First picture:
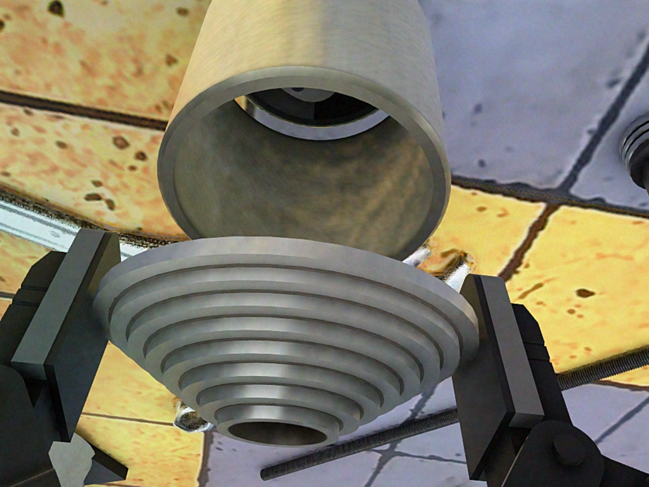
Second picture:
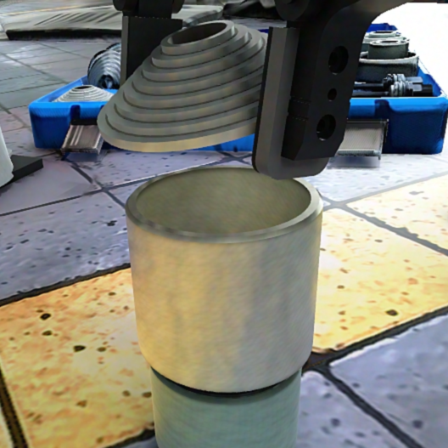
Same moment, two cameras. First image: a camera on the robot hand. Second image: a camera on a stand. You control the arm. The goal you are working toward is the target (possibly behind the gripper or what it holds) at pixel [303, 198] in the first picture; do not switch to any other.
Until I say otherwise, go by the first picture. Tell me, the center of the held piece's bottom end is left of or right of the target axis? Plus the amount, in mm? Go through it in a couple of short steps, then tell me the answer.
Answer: Leading end at (288, 328), target at (303, 198)
Gap along the axis ≈ 34.9 mm
Pushed straight on, it lands at (300, 208)
Its miss has a component of 2.3 px left
Scale that way ≈ 4.19 px/mm
Offset = 2.3 / 4.19 = 0.5 mm
Answer: 0.5 mm left

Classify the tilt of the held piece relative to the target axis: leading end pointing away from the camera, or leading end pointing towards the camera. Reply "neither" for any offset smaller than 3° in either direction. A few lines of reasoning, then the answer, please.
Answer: If it were straight, the held piece would be seen about 56° from end-on
It's seen about 68° from end-on
Its rear end leans 68 - 56 = 12° away from the camera, so its leading end points towards the camera
Answer: towards

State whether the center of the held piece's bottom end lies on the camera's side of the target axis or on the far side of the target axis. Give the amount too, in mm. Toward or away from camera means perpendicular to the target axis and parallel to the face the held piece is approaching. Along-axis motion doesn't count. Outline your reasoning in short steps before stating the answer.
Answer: The first picture: leading end at (288, 328), target at (303, 198)
The second picture: leading end at (210, 98), target at (221, 195)
Let g be the gap along the axis, d the offset away from the first picture's camera, and s the offset to the right in the first picture
s ≈ -0.5 mm
In the first picture it looks 26.7 mm out along the axis: 0.69 g + 0.72 d = 26.7
In the second picture it looks 31.7 mm out along the axis: 0.93 g - 0.23 d - 0.3 s = 31.7
Solving: g = 34.8 mm, d = 3.7 mm
Answer: 3.7 mm to the far side
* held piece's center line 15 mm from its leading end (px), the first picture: (280, 402)
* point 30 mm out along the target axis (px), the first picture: (293, 299)
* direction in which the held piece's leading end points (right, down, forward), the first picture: [0.06, -0.87, 0.50]
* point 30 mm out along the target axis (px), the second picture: (220, 111)
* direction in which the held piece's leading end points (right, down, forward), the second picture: [0.27, 0.81, 0.53]
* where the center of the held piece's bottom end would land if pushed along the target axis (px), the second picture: (212, 198)

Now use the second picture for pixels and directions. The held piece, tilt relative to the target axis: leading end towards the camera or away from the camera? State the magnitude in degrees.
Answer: 8° away

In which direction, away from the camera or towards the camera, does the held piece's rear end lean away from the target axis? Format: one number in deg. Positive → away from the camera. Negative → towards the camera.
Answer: -8
